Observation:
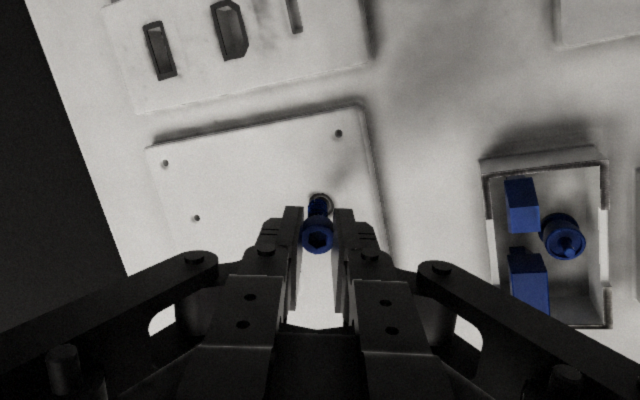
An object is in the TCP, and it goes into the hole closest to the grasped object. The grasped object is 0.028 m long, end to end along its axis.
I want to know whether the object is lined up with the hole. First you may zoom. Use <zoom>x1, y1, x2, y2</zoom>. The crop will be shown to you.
<zoom>260, 150, 370, 260</zoom>
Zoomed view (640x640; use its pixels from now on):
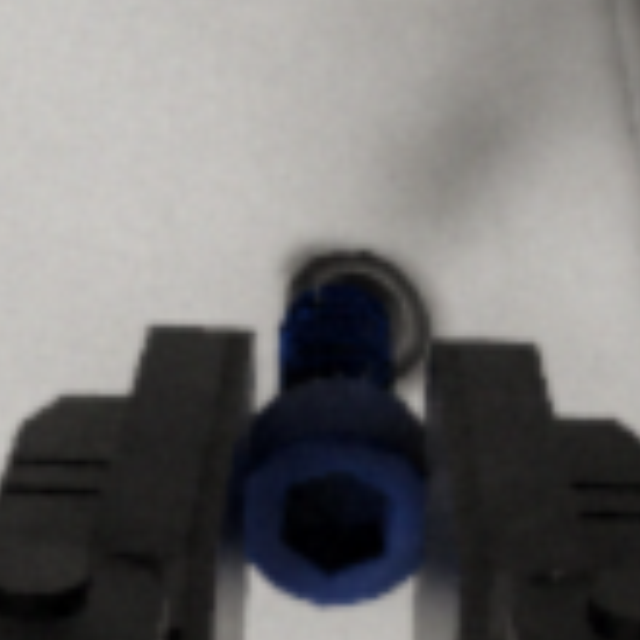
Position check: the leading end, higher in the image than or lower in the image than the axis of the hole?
higher
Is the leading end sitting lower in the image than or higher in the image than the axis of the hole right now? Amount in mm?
higher, 2.9 mm
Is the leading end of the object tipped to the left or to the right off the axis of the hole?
left
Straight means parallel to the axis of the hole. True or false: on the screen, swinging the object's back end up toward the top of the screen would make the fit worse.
False
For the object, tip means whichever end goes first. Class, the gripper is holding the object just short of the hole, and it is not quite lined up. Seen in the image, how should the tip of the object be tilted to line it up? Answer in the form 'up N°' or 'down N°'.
down 4.4°
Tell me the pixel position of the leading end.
x=335, y=330
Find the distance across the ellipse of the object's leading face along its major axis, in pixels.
112 px
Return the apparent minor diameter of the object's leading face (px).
101 px
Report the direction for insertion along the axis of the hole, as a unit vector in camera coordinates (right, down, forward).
[0.30, -0.33, 0.90]
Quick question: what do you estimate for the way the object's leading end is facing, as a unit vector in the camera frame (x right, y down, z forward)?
[-0.01, -0.41, 0.91]
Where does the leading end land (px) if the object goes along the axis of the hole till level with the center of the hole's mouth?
x=374, y=287
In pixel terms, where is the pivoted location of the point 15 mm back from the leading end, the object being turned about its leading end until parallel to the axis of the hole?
x=267, y=406
